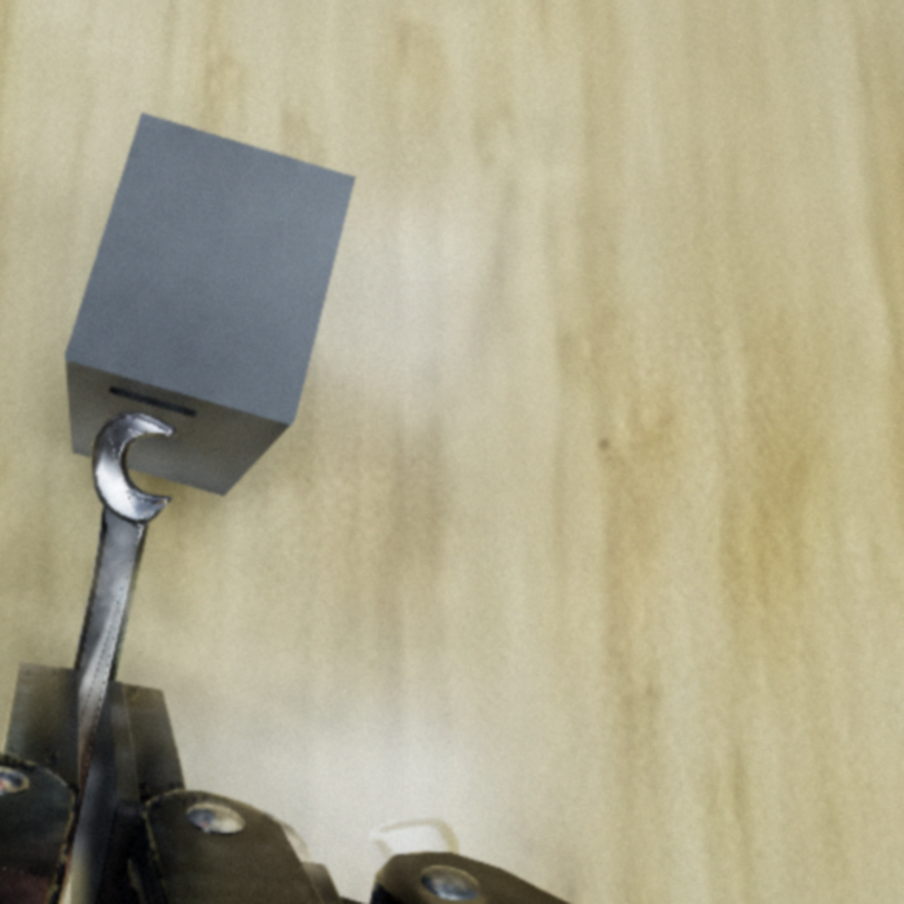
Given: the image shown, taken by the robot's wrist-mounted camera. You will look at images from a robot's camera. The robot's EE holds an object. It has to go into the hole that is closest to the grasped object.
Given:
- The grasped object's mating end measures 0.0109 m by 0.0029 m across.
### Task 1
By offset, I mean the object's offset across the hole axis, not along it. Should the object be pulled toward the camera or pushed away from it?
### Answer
pushed
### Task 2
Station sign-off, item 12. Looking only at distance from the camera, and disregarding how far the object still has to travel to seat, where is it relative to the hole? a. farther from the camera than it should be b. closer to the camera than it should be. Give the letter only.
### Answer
b
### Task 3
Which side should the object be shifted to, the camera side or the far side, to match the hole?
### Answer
The far side, 3.6 mm.
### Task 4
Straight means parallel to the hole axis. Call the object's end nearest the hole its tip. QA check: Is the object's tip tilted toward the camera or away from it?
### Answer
The tip is tilted 15° toward the camera.
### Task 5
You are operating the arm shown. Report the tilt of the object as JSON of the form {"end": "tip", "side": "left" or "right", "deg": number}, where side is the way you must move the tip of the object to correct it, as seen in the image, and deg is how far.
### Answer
{"end": "tip", "side": "right", "deg": 4}
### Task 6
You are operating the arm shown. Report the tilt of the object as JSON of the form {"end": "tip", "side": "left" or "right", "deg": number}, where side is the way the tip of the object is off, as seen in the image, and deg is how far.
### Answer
{"end": "tip", "side": "left", "deg": 4}
